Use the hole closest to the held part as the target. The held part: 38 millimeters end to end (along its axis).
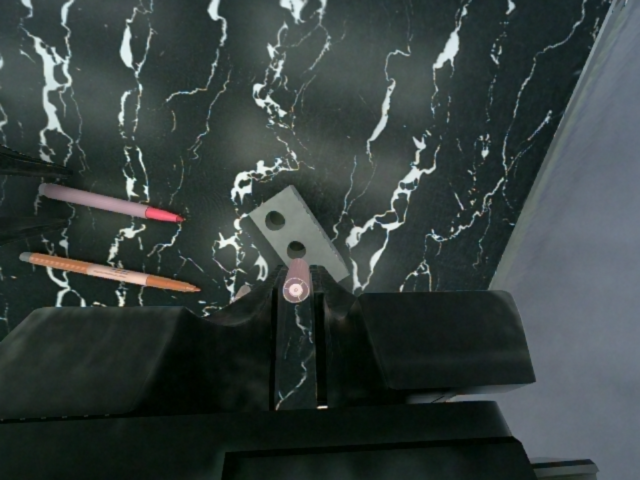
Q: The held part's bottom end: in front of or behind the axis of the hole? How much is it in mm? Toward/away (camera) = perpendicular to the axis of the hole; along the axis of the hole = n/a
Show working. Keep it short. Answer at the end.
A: Leading end at (298, 267), hole at (296, 250)
Gap along the axis ≈ 28.9 mm
Pushed straight in, it lands at (300, 254)
Its miss has a component of 3.1 px away from the viewer
Scale that way ≈ 1.31 px/mm
Offset = 3.1 / 1.31 = 2.4 mm
Answer: 2.4 mm behind
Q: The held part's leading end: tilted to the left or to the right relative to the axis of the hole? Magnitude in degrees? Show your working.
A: Leading end at (298, 267)
30 mm back along its center line: (296, 284)
If it were straight, that would be at (296, 287)
The difference has a component of 0.5 px to the left
At about 2.0 px/mm, that's 0.5 / 2.0 = 0.2 mm
Its back end leans asin(0.2 / 30) = 0° that way
Answer: 0 degrees
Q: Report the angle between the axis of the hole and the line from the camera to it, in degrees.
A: 16
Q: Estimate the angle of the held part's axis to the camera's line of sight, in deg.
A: 16
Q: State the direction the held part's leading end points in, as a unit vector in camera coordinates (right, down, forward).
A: [-0.05, -0.17, 0.98]
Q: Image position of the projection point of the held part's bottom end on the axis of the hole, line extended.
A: (293, 263)
